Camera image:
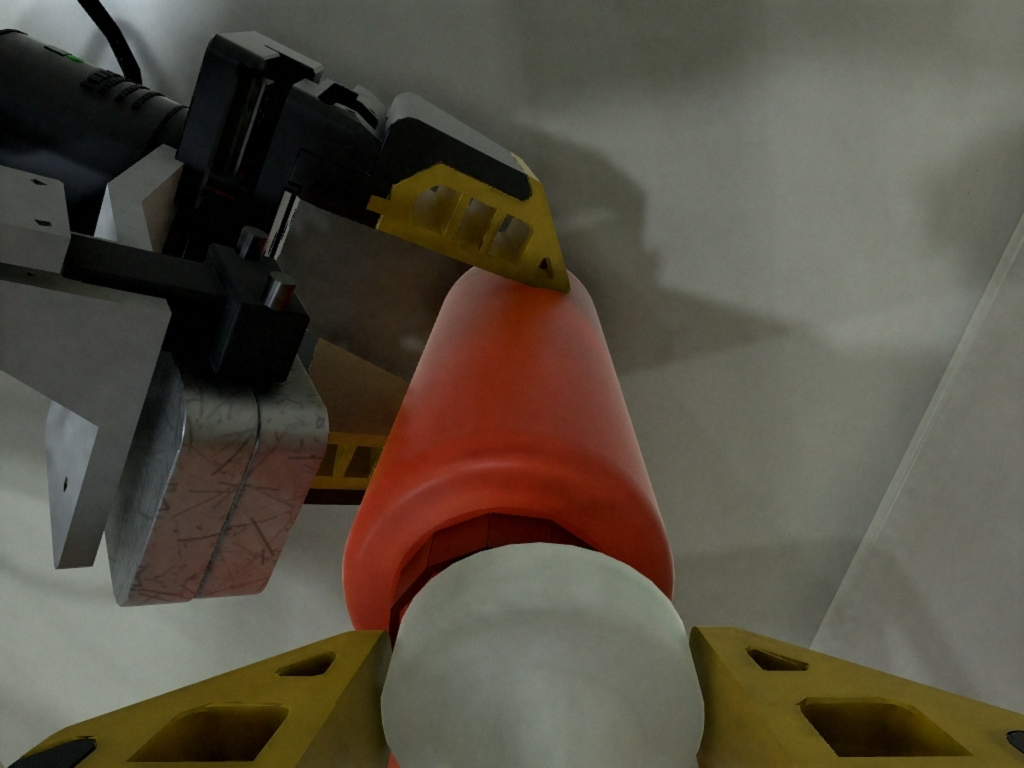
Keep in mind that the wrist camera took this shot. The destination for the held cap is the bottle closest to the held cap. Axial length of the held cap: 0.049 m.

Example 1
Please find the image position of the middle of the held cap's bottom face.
(541, 657)
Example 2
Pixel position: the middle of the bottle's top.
(504, 648)
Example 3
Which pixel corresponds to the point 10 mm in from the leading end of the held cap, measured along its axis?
(540, 717)
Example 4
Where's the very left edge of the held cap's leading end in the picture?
(397, 653)
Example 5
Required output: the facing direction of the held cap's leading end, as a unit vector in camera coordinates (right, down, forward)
[0.05, -0.39, 0.92]
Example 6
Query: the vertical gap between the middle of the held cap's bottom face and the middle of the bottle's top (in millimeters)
3 mm
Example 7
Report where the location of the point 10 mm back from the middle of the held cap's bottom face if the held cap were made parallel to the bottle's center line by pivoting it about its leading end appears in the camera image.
(543, 716)
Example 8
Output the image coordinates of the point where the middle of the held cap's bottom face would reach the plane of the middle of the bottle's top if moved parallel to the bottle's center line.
(540, 640)
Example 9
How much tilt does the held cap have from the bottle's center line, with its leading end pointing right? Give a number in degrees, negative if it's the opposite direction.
2
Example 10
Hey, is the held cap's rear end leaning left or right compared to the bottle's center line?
Left
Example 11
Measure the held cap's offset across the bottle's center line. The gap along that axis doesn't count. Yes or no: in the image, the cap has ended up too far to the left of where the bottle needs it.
No
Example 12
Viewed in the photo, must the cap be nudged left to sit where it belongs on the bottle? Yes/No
Yes
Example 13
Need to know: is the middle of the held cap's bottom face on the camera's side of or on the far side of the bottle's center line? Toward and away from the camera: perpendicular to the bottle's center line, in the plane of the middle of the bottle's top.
Camera's side
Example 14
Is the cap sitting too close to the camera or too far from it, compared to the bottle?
Too close
